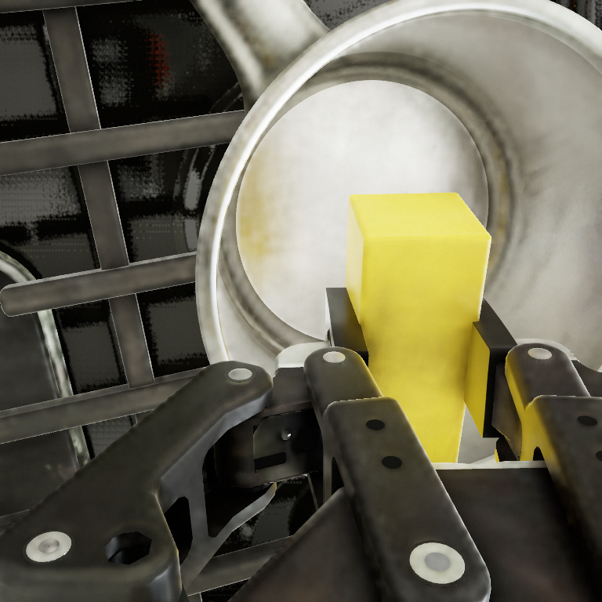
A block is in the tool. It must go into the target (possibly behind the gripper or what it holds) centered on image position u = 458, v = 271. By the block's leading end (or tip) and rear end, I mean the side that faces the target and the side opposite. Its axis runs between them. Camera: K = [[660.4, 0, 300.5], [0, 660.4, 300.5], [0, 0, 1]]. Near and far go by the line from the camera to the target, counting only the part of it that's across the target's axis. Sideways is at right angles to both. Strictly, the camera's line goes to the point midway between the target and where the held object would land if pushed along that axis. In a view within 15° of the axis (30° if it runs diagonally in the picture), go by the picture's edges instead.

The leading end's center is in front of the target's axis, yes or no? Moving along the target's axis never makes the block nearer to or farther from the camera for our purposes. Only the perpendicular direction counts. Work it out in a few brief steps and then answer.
Leading end at (392, 326), target at (458, 271)
Gap along the axis ≈ 13.1 mm
Pushed straight in, it lands at (375, 309)
Its miss has a component of 41.1 px toward the viewer
Scale that way ≈ 2.94 px/mm
Offset = 41.1 / 2.94 = 14.0 mm
So: yes

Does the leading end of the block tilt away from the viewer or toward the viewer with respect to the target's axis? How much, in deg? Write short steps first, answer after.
Leading end at (392, 326)
20 mm back along its center line: (407, 368)
If it were straight, that would be at (423, 356)
The difference has a component of 3.7 px toward the viewer
At about 3.41 px/mm, that's 3.7 / 3.41 = 1.1 mm
Its rear end leans asin(1.1 / 20) = 3° that way, so its leading end points away from the viewer
So: away, 3 deg

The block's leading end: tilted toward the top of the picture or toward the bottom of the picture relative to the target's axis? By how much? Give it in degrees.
up, 14 deg

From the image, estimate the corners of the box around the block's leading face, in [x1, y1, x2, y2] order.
[338, 190, 458, 437]

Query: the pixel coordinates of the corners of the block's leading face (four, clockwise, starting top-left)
(347, 192), (458, 190), (428, 434), (338, 437)

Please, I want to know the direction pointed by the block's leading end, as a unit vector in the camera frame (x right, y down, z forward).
[-0.06, -0.48, 0.87]

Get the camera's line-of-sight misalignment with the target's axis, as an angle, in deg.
33 deg
